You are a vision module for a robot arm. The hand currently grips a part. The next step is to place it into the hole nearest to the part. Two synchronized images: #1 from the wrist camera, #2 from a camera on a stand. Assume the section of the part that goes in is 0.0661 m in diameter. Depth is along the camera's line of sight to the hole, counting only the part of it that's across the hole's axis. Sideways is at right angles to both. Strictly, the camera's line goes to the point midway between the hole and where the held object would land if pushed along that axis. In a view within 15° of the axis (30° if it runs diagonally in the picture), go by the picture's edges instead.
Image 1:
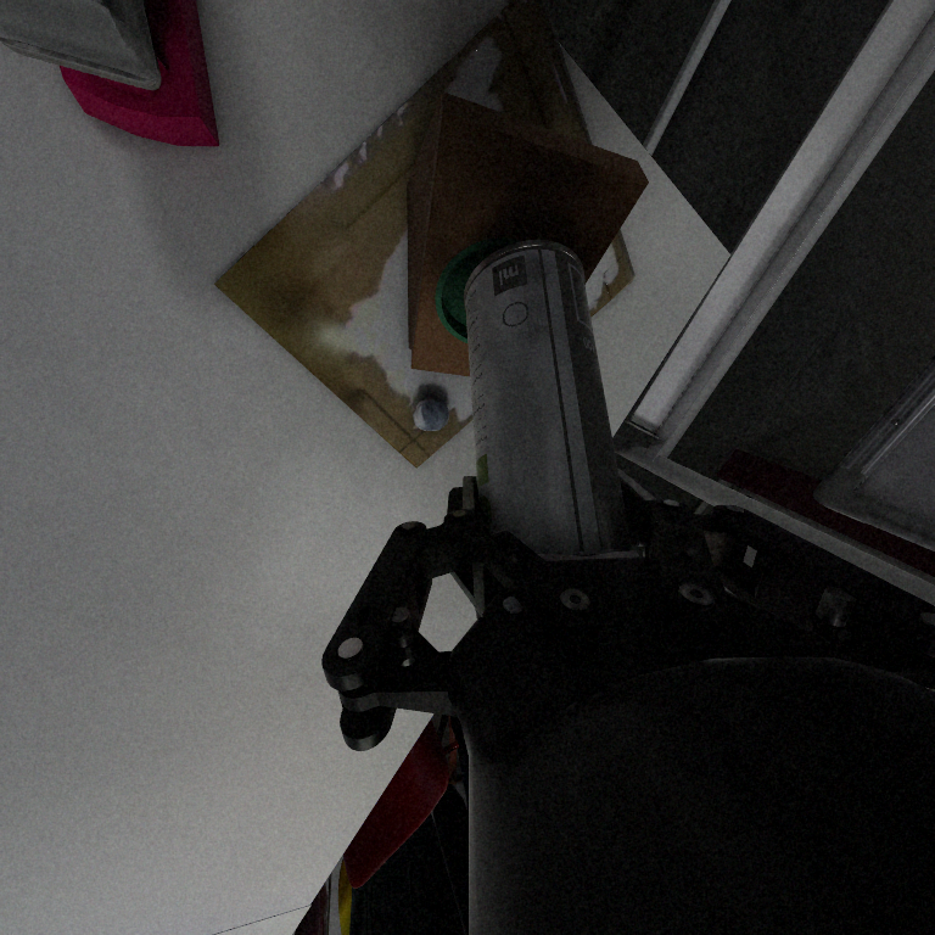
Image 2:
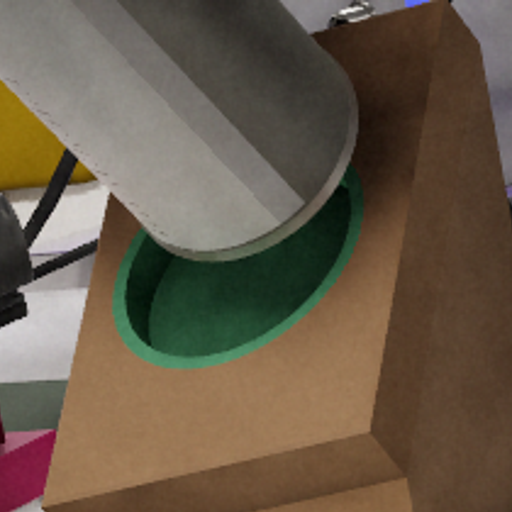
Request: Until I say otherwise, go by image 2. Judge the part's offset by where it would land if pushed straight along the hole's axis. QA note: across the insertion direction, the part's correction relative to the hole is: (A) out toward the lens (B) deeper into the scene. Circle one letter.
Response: A
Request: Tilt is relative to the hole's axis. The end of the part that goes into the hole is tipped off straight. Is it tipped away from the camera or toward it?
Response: away
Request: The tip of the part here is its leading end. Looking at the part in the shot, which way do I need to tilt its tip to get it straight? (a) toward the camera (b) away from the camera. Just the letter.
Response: a
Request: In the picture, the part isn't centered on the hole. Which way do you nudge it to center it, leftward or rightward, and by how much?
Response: Leftward, 18.3 mm
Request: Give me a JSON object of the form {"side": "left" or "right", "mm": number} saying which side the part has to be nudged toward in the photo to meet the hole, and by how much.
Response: {"side": "left", "mm": 18.3}
